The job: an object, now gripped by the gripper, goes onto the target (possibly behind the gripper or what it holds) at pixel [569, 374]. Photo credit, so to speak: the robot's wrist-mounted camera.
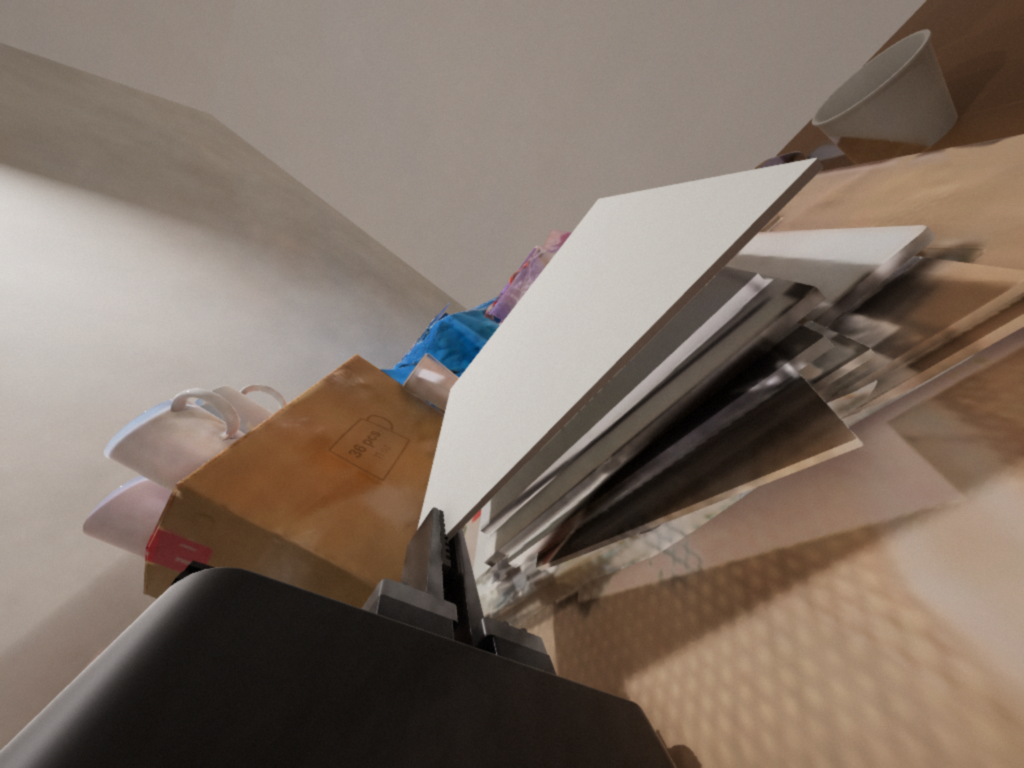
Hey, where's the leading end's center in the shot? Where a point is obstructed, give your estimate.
(529, 344)
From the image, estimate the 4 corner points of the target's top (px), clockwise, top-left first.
(638, 254), (759, 272), (478, 533), (497, 412)
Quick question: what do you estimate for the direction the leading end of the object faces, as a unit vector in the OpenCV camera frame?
[0.79, 0.52, 0.33]
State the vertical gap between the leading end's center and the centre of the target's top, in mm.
47.2 mm
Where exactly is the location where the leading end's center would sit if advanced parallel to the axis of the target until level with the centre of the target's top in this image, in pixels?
(583, 386)
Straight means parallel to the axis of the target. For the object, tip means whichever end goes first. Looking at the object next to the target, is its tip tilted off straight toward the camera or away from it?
Its tip is tilted off away from the camera.
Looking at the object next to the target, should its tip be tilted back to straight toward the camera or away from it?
Its tip should be tilted back toward the camera.
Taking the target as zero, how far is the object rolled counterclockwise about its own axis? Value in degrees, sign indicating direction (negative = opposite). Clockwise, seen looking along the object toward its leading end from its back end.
1
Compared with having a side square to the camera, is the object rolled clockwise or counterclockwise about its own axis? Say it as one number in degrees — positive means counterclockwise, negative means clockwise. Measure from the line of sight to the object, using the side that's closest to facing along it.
-13
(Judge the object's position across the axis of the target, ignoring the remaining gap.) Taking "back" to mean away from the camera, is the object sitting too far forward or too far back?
too far forward
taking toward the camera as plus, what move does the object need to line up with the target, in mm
-34.7 mm
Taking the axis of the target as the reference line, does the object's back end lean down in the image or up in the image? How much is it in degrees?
down, 1 degree
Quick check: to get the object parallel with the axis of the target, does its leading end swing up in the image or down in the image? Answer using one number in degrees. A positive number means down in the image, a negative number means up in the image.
1
